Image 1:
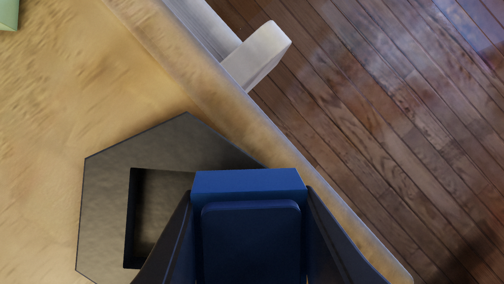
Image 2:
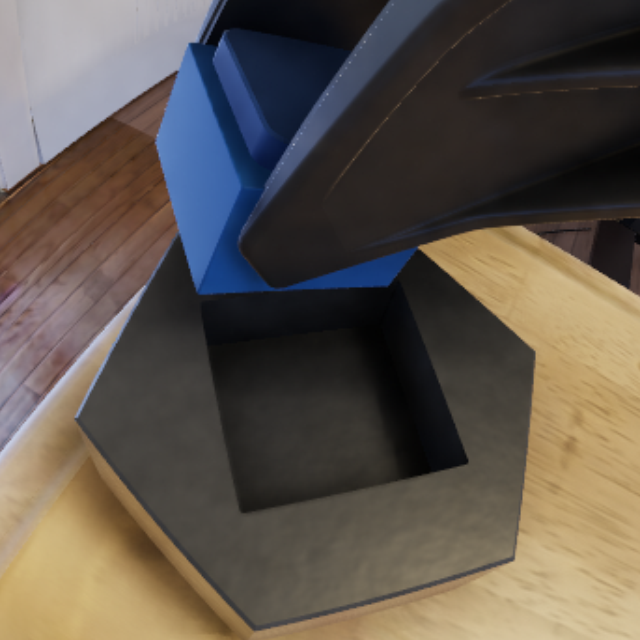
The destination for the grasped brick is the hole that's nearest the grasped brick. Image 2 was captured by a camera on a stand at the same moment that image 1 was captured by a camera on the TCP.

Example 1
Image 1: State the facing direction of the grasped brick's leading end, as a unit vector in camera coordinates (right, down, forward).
[-0.06, -0.24, 0.97]
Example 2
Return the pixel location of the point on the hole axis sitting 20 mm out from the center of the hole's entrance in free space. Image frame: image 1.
[169, 234]
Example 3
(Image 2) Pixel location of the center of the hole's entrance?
[330, 381]
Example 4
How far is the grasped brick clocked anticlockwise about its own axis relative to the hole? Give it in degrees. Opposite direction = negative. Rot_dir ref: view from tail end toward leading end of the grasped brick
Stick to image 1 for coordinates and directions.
+7
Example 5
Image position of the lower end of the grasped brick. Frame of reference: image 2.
[269, 211]
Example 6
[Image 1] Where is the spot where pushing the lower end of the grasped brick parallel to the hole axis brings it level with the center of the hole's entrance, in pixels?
[245, 208]
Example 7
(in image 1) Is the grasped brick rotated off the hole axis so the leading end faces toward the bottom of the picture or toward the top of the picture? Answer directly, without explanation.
Up
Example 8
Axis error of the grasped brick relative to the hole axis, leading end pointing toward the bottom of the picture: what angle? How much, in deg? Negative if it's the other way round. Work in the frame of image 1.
-14
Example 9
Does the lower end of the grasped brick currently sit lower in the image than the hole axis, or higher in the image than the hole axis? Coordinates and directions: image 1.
Higher
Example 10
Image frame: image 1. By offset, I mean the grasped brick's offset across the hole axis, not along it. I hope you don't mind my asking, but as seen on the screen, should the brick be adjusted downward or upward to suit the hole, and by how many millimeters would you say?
Downward, 4 mm
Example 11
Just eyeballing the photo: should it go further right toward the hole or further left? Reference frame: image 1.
It should go further left.
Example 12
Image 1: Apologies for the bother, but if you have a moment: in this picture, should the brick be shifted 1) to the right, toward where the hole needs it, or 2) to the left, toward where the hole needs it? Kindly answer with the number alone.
2
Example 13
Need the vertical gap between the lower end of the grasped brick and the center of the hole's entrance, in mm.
14
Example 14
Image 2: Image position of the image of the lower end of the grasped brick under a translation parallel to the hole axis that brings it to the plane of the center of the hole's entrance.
[260, 265]
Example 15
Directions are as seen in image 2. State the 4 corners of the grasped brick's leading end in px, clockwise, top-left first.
[154, 140], [320, 154], [389, 288], [197, 295]
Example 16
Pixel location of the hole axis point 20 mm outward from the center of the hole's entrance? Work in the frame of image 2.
[358, 308]
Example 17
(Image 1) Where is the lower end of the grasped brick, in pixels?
[247, 215]
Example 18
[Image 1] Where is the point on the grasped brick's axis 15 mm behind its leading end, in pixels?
[250, 237]
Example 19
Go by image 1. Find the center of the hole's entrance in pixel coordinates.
[177, 221]
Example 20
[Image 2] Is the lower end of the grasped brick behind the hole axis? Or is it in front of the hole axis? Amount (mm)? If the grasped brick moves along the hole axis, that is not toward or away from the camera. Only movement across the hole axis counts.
20 mm behind
